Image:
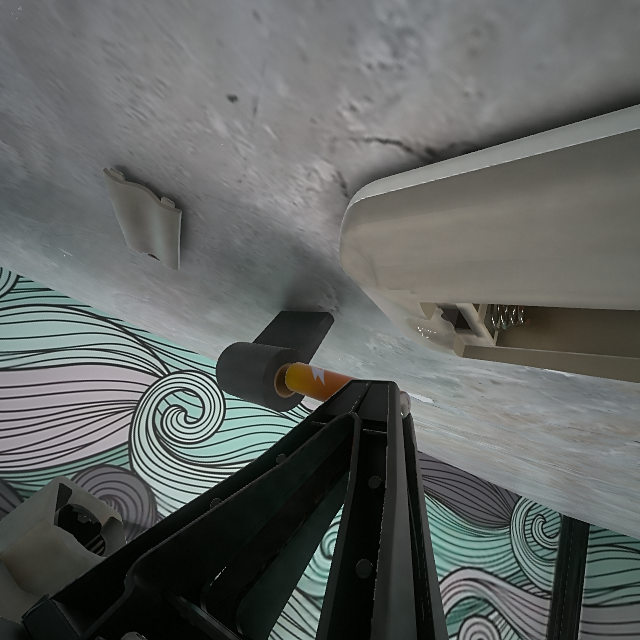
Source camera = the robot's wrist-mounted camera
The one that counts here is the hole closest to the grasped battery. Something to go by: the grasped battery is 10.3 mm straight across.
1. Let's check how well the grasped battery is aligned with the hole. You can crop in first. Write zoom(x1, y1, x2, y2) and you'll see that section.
zoom(240, 320, 340, 420)
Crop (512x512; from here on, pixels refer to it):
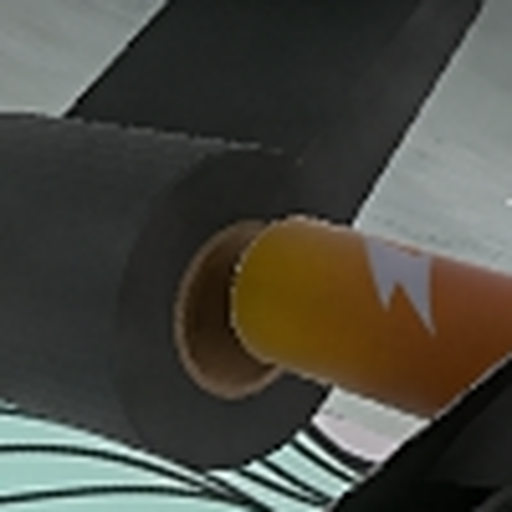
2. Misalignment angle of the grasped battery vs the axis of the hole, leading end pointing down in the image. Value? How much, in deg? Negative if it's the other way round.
-3.4
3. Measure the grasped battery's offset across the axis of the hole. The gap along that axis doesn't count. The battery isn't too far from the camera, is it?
No, it isn't.
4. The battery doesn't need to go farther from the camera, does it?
Yes, it does.
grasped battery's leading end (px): (281, 287)
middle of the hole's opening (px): (244, 309)
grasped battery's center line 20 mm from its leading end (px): (497, 357)
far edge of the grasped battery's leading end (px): (331, 299)
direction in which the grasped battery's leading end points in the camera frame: [-0.72, -0.10, 0.69]
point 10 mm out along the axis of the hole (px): (338, 332)
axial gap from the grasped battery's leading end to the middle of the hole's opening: 6.1 mm
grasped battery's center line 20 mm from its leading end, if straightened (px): (496, 336)
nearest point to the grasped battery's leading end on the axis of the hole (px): (301, 323)
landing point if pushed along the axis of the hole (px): (224, 274)
